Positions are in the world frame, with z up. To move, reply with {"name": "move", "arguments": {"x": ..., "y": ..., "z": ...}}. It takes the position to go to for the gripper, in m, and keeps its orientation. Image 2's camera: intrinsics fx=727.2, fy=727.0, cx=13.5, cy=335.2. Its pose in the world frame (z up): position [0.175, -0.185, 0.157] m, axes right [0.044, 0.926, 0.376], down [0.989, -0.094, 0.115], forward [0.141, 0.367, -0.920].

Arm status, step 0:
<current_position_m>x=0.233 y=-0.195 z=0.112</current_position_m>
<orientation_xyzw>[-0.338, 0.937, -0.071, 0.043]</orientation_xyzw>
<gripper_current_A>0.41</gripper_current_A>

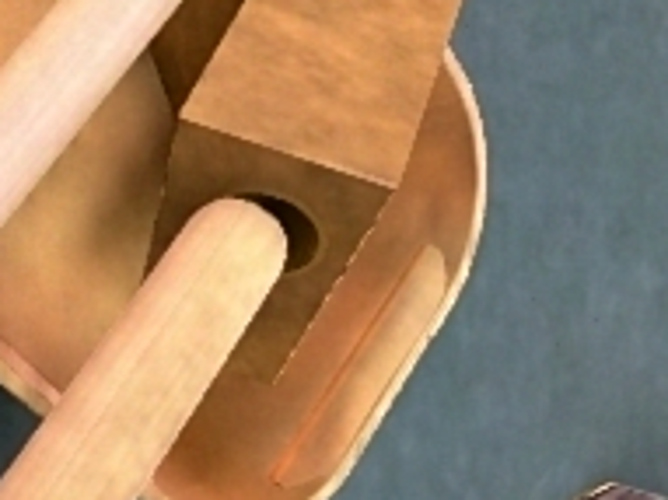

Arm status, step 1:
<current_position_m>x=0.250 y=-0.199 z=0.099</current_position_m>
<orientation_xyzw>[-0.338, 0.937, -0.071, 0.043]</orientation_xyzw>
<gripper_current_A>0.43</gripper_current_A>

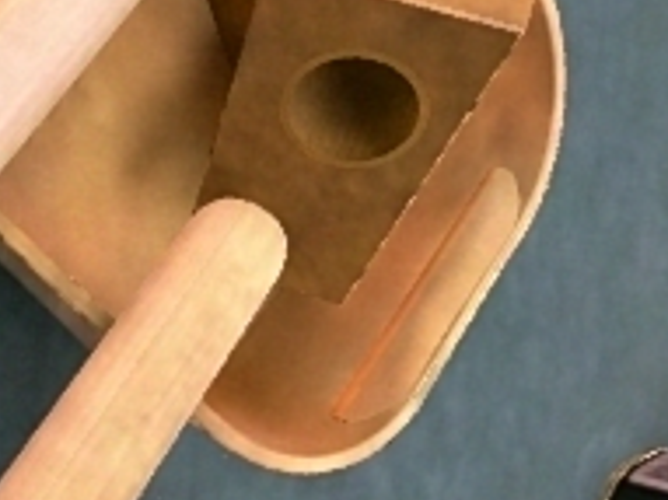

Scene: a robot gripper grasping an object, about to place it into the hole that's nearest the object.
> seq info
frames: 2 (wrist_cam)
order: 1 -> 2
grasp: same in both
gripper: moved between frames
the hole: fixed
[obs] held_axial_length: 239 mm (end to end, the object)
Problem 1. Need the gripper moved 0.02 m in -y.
{"name": "move", "arguments": {"x": 0.250, "y": -0.219, "z": 0.099}}
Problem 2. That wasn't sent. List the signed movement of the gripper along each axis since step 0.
x=0.017 y=-0.004 z=-0.013
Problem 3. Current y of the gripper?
-0.199 m
